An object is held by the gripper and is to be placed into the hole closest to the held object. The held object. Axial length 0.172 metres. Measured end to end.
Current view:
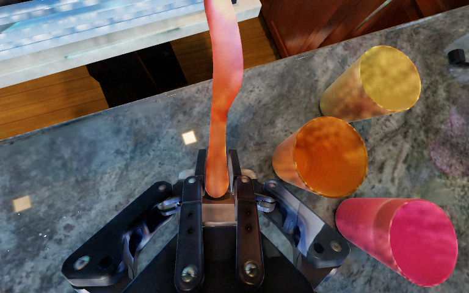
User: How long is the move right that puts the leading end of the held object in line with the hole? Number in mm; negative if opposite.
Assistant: 0.8
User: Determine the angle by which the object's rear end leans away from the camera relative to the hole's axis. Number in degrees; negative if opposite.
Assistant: -5
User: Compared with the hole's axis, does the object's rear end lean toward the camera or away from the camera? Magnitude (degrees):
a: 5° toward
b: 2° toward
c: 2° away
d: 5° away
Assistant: a
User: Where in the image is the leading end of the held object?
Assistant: [216, 195]
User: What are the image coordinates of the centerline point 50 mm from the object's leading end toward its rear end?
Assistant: [218, 154]
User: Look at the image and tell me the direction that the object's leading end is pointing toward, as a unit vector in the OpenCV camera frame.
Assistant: [-0.09, 0.88, 0.46]
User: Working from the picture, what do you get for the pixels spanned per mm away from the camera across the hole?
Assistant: 0.6
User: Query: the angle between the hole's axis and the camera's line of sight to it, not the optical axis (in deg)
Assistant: 51°
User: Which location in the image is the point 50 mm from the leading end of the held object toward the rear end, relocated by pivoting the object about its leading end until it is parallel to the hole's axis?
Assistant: [219, 152]
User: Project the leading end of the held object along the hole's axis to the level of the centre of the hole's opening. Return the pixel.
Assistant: [215, 196]
